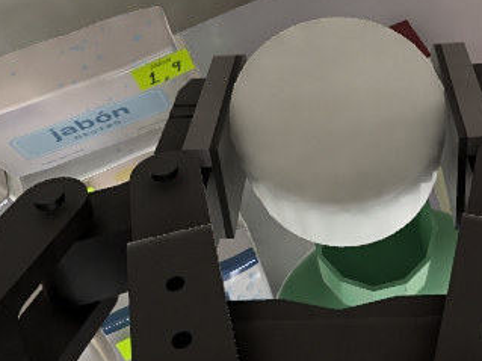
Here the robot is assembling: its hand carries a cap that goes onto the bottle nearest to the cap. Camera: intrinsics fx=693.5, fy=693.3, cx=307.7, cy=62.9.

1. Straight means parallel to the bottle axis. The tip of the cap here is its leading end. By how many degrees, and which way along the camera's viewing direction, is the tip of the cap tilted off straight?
7° away from the camera
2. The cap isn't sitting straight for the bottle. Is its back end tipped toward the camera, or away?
Toward
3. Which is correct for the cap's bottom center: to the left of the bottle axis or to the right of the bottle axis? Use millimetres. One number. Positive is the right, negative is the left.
-7
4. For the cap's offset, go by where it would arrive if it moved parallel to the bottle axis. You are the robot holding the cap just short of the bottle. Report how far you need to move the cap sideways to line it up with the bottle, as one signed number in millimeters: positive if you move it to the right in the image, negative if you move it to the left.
+7 mm
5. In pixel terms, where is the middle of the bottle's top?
(373, 227)
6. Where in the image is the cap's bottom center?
(342, 157)
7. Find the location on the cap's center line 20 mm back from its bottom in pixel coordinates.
(339, 129)
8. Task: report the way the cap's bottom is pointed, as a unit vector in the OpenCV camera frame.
[0.08, 0.41, 0.91]
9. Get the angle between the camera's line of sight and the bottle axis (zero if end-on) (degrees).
18°
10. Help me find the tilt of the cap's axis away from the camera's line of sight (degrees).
17°
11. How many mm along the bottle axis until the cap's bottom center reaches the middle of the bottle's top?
52 mm
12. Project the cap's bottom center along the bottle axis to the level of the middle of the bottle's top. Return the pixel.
(349, 228)
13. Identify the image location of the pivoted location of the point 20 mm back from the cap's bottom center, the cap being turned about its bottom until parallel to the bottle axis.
(339, 119)
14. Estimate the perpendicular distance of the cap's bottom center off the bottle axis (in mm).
7 mm
